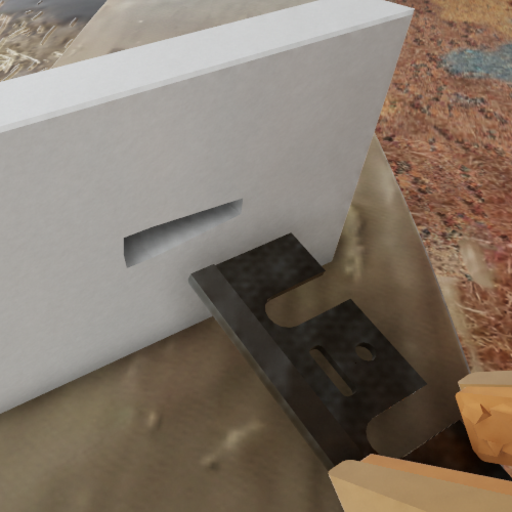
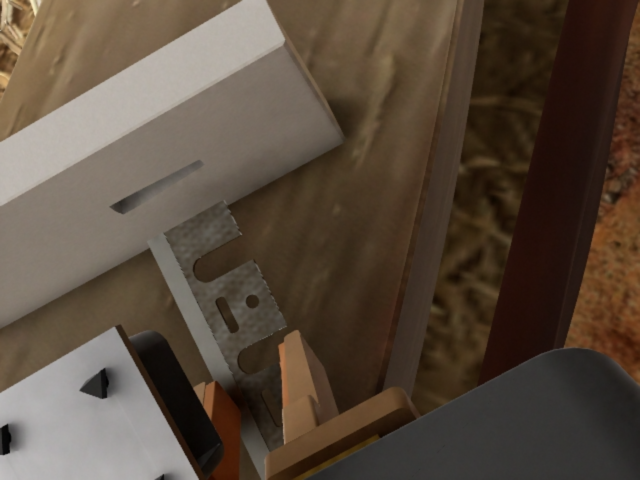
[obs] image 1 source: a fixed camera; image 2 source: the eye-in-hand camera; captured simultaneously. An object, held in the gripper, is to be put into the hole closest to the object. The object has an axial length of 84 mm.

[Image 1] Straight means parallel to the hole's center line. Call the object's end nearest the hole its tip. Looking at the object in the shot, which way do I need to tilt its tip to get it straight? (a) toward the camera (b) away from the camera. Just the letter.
b

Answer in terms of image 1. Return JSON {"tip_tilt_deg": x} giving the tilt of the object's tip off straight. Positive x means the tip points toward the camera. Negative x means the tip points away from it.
{"tip_tilt_deg": 11}

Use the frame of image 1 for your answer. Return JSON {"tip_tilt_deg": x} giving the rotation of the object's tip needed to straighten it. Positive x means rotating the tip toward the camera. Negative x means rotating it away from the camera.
{"tip_tilt_deg": -11}

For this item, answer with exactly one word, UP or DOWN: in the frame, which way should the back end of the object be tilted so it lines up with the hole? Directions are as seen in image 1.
UP

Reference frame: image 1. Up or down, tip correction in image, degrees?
Down 8°

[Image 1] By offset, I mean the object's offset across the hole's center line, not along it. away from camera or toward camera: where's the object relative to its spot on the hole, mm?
away from camera, 2.2 mm

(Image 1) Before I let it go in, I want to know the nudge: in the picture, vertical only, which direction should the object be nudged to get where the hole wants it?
Down

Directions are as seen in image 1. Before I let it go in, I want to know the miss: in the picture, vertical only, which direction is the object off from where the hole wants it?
Up

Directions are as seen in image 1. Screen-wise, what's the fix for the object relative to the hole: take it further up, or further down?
Take it further down on the screen.
